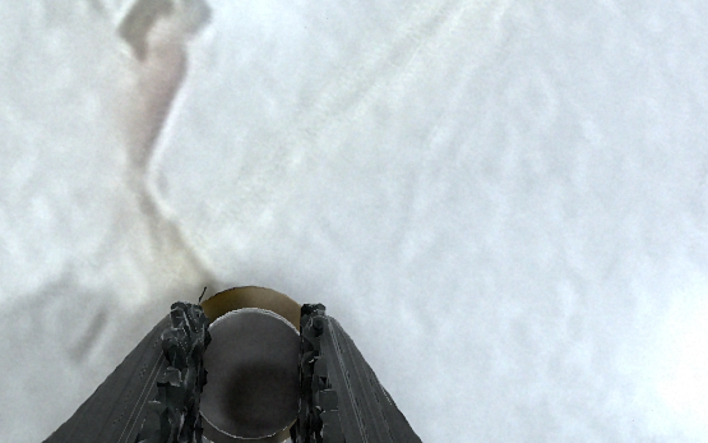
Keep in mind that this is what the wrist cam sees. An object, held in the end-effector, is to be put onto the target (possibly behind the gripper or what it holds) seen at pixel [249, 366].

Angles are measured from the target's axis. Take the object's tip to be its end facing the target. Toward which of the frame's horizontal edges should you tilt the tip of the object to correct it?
Toward the bottom edge
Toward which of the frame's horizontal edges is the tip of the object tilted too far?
Toward the top edge
